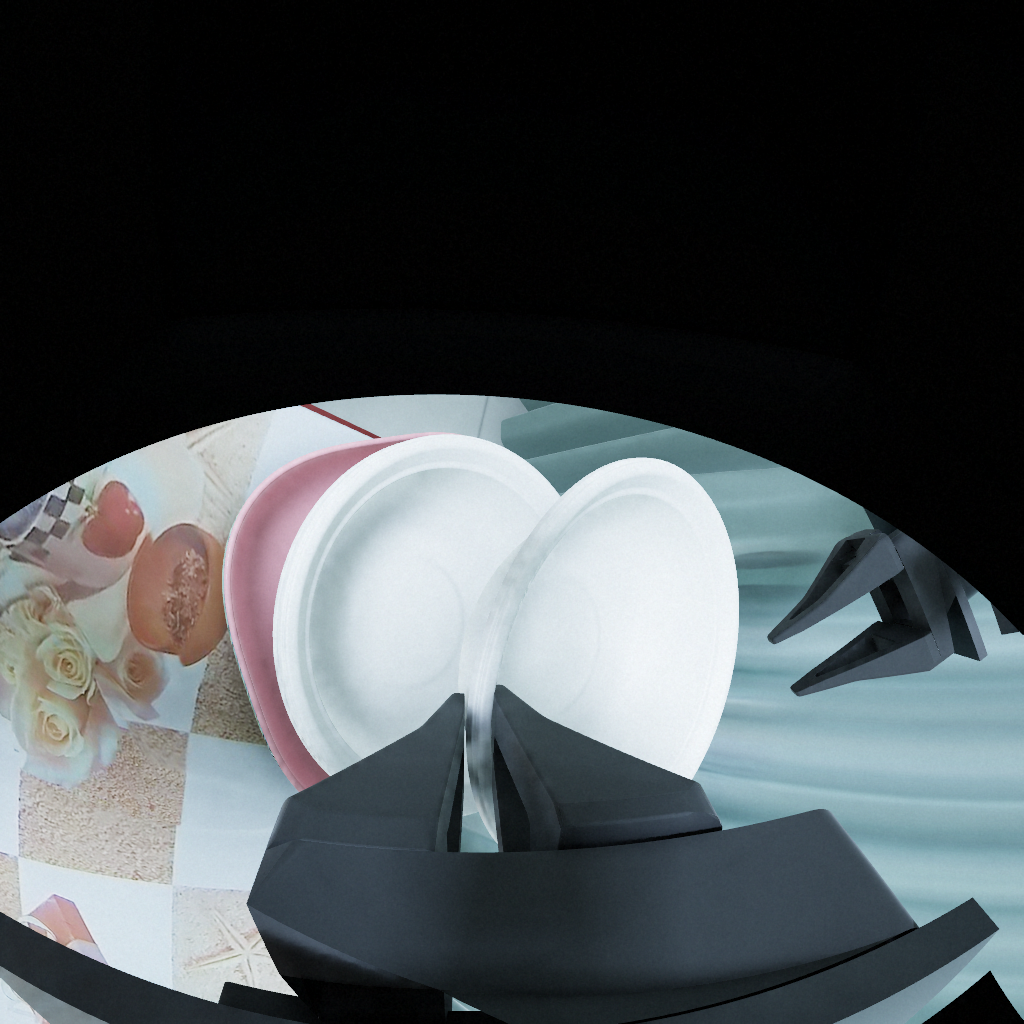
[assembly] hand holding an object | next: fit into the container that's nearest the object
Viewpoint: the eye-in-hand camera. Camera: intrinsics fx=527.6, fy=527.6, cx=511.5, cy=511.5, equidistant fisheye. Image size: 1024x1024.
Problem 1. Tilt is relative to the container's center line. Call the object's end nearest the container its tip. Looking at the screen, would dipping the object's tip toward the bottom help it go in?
Yes

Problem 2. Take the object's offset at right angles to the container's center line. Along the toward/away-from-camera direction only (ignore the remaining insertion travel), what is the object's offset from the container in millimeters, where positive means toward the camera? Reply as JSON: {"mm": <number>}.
{"mm": -28.2}

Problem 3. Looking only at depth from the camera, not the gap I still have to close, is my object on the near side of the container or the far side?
It's on the far side.

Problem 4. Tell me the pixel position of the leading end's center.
[548, 651]

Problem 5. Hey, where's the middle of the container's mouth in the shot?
[475, 632]

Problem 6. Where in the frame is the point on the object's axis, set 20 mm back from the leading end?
[590, 663]

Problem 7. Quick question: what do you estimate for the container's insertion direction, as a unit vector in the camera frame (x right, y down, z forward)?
[-0.68, 0.09, 0.73]

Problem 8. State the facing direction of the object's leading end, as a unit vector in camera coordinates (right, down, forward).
[-0.67, -0.03, 0.74]

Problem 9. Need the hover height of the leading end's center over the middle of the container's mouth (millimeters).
9.0

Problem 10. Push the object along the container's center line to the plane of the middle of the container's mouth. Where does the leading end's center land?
[531, 648]

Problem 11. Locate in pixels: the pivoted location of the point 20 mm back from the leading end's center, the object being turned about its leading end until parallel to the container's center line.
[591, 656]
